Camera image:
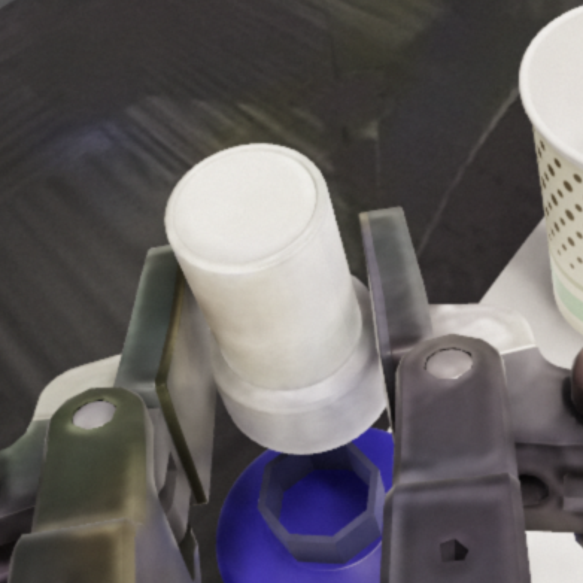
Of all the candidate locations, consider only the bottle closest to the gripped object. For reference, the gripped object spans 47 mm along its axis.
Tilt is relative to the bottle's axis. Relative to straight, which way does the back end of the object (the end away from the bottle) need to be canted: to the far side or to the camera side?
Far side
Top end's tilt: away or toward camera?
toward
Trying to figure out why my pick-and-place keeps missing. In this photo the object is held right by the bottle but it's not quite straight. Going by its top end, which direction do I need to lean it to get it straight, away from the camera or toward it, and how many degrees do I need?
Away from the camera, 3°
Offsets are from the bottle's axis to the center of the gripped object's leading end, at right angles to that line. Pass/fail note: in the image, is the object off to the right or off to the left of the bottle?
Off to the right
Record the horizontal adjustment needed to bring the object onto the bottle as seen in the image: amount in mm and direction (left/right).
5.4 mm left
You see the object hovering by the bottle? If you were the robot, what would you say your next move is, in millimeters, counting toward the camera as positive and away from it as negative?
+7.6 mm
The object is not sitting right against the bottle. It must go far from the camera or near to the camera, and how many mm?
Near to the camera, by 7.6 mm.
